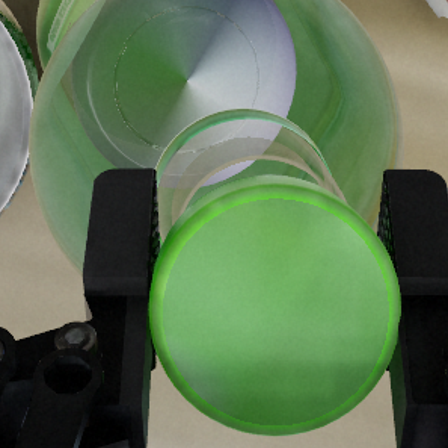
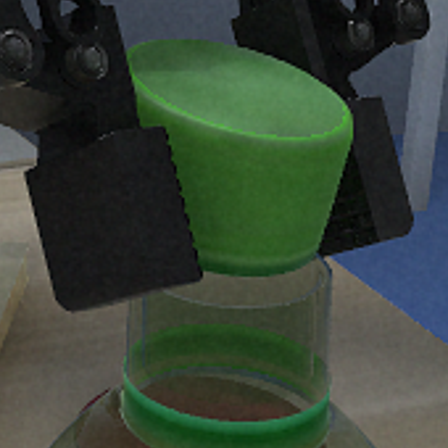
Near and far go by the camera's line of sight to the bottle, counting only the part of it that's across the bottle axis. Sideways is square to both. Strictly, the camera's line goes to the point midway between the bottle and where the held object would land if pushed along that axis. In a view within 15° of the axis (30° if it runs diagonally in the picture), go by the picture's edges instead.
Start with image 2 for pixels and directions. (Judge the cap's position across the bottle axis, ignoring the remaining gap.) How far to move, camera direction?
3 mm toward the camera.
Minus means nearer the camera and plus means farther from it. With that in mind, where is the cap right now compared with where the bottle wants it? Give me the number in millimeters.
+3 mm
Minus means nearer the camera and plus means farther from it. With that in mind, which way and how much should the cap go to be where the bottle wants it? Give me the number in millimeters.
-3 mm
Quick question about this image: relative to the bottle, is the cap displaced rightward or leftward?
It's displaced leftward.
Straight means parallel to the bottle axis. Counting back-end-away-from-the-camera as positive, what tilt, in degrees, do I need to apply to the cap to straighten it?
4 degrees
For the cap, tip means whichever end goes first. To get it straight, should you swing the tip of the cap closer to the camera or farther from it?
closer
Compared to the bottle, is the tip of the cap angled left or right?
Left.
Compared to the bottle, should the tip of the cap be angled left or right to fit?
Right.
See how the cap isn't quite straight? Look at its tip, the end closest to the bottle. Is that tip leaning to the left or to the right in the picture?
Left
